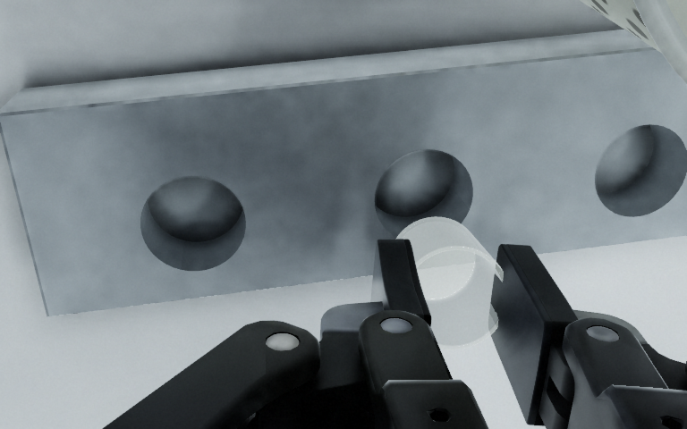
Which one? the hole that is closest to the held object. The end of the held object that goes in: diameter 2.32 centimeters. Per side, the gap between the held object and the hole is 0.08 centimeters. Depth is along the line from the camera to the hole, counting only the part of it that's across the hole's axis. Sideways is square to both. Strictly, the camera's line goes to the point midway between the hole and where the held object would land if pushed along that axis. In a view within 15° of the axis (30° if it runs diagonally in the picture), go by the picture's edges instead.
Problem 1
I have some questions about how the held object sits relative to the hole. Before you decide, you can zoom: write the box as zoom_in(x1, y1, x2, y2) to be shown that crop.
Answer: zoom_in(250, 120, 540, 410)
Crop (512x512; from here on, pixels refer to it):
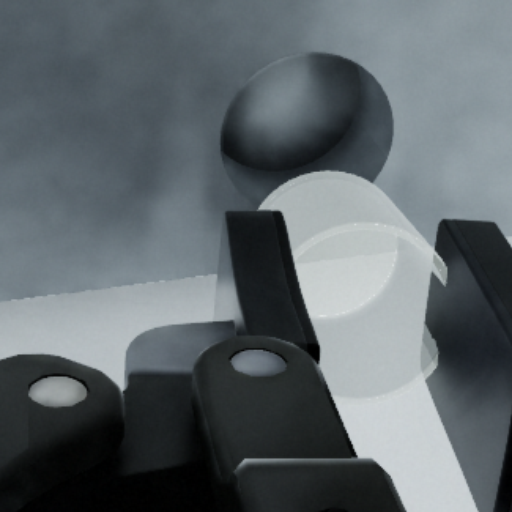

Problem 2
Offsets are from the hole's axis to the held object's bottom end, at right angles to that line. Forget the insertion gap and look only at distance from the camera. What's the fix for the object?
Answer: Move it toward the camera.

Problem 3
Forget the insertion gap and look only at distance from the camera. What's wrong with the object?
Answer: Too far from the camera.

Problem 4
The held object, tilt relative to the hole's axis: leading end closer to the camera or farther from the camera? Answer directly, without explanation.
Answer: Farther

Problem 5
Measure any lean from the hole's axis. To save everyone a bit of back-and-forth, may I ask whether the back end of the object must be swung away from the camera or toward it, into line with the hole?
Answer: Away

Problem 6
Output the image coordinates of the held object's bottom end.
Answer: [324, 246]

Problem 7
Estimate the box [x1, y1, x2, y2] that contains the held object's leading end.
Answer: [244, 169, 404, 322]

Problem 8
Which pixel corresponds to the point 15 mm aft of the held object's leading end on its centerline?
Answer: [342, 280]

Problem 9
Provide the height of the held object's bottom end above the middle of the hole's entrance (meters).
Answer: 0.0044

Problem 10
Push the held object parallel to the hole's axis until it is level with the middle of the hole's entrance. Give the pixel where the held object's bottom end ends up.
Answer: [317, 233]

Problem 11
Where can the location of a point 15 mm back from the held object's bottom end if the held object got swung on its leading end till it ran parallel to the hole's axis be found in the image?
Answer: [352, 296]
